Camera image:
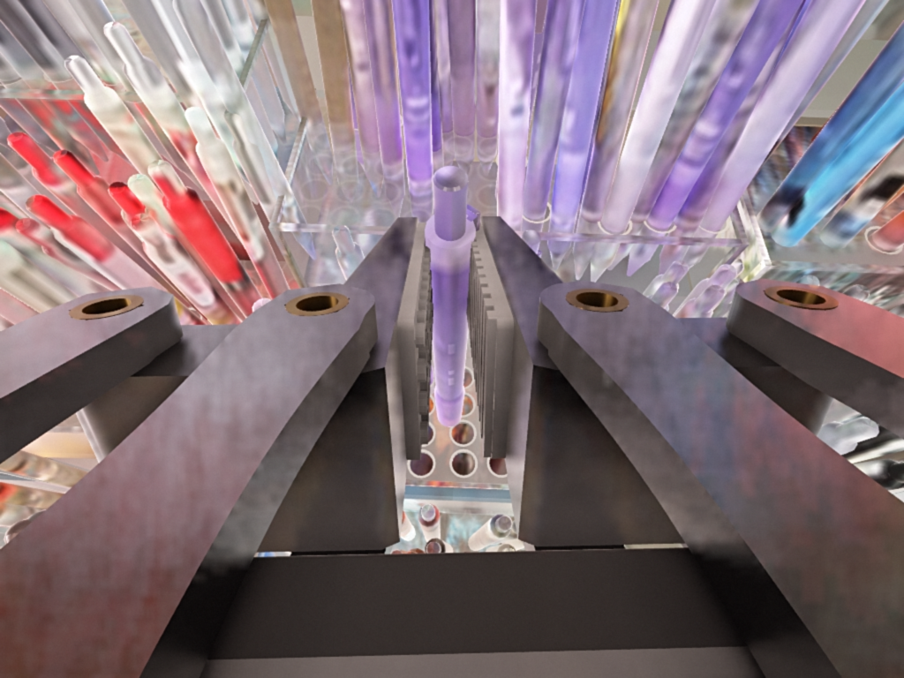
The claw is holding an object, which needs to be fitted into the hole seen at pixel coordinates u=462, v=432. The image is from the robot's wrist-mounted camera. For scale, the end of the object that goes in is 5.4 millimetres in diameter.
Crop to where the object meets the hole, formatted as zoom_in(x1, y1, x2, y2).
zoom_in(400, 360, 500, 460)
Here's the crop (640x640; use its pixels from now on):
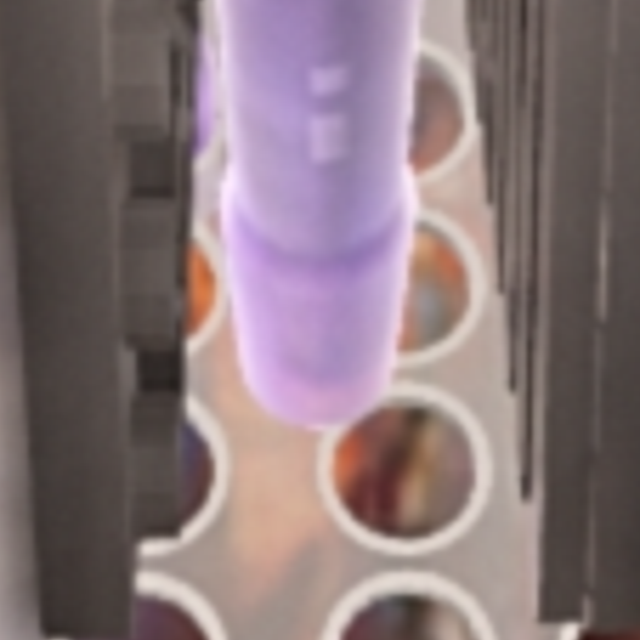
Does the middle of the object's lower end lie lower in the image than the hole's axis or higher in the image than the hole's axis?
lower
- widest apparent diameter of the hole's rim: 148 px
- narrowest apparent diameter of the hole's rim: 144 px
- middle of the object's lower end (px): (317, 420)
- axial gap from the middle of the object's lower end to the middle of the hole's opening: 22.7 mm
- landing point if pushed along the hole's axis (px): (316, 502)
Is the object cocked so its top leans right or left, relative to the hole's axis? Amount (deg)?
left, 0.2 degrees
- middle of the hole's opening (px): (404, 466)
